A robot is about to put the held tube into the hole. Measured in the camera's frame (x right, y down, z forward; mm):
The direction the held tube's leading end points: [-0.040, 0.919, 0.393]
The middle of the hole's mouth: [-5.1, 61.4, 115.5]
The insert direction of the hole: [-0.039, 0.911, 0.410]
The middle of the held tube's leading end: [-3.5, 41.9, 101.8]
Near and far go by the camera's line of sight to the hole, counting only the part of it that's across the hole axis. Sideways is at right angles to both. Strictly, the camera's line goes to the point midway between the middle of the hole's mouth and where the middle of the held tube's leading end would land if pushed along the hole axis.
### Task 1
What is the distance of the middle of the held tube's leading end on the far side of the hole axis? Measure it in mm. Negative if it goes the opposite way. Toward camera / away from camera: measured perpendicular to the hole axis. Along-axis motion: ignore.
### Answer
-4.5
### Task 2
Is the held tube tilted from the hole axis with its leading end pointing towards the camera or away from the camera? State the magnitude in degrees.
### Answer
Towards, 1 deg
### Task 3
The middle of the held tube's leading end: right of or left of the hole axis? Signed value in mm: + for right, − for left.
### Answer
0.7
